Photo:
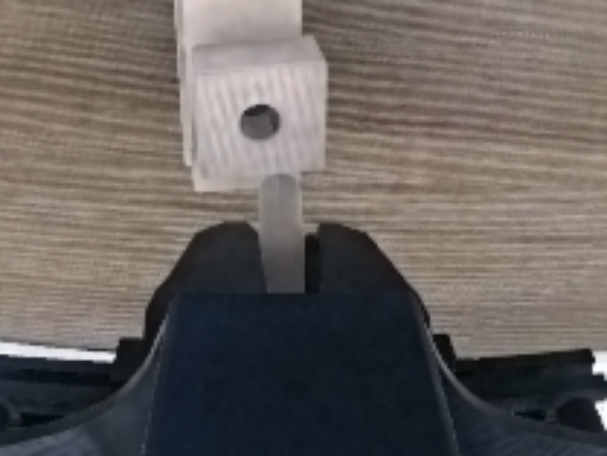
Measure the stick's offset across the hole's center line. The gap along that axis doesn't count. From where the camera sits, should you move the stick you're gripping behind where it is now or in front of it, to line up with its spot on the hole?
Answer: In front
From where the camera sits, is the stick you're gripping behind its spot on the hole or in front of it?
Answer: Behind
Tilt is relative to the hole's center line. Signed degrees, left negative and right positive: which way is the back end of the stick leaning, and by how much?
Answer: -7°
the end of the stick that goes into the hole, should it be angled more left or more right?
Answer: left
